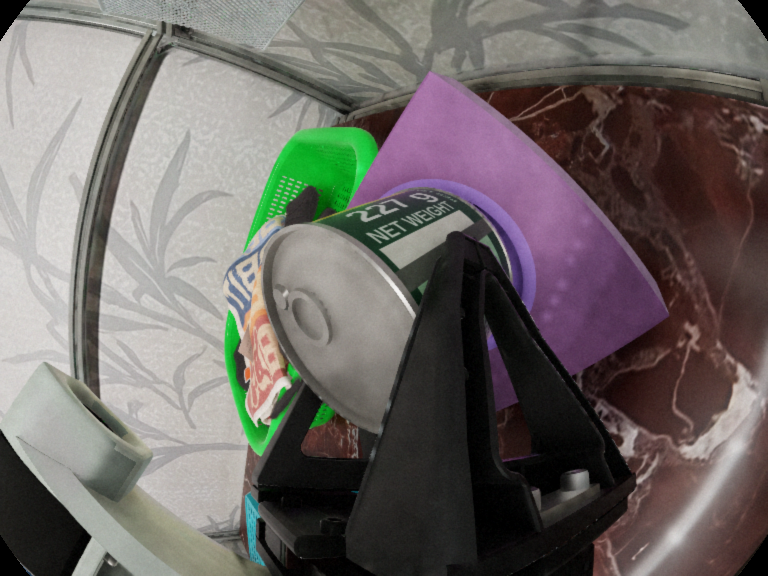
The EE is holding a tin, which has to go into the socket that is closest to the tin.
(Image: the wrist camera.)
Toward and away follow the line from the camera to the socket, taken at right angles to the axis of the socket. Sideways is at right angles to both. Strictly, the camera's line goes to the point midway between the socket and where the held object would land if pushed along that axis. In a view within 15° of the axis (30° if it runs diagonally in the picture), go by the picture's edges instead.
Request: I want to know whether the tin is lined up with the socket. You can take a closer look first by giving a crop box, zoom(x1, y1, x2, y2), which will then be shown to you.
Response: zoom(310, 20, 670, 380)
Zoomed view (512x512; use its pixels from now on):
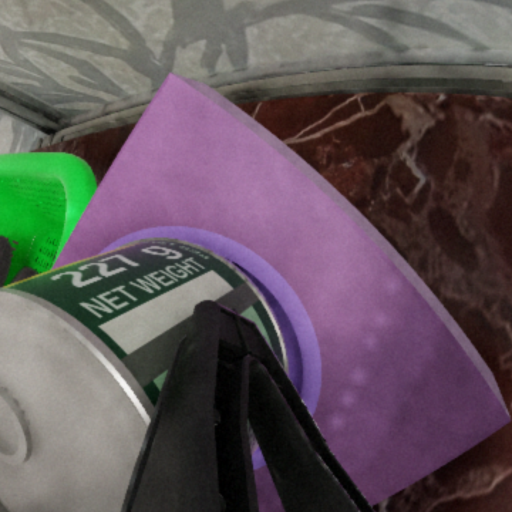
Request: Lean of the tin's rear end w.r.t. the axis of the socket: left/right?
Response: left
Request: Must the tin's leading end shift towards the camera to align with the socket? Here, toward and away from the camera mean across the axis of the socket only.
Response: no
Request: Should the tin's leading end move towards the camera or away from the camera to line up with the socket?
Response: away
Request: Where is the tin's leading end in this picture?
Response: [171, 358]
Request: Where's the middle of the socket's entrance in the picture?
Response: [182, 364]
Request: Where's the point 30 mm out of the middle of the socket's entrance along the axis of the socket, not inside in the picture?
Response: [140, 412]
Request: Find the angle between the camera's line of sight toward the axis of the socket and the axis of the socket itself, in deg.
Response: 35
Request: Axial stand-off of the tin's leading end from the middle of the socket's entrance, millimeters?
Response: 9 mm
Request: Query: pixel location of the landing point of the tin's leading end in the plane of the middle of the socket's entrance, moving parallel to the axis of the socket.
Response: [182, 347]
